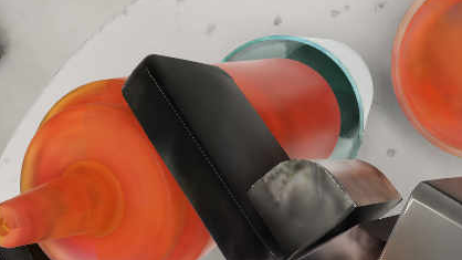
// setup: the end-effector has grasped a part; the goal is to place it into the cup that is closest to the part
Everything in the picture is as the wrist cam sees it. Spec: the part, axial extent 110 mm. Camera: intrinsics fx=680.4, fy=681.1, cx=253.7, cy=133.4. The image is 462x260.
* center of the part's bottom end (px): (280, 119)
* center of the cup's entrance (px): (278, 121)
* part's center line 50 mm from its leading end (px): (220, 161)
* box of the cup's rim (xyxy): [203, 39, 359, 199]
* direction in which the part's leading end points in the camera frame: [0.29, -0.19, 0.94]
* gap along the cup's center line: 3 mm
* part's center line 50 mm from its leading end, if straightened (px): (220, 158)
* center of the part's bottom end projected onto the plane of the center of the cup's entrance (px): (283, 117)
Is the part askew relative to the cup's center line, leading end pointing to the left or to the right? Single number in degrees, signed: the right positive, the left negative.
0
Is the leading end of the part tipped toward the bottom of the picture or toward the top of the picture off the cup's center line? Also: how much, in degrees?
up, 1°
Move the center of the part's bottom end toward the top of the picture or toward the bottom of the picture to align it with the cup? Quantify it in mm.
down, 1 mm
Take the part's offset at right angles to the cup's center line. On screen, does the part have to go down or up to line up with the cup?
Down
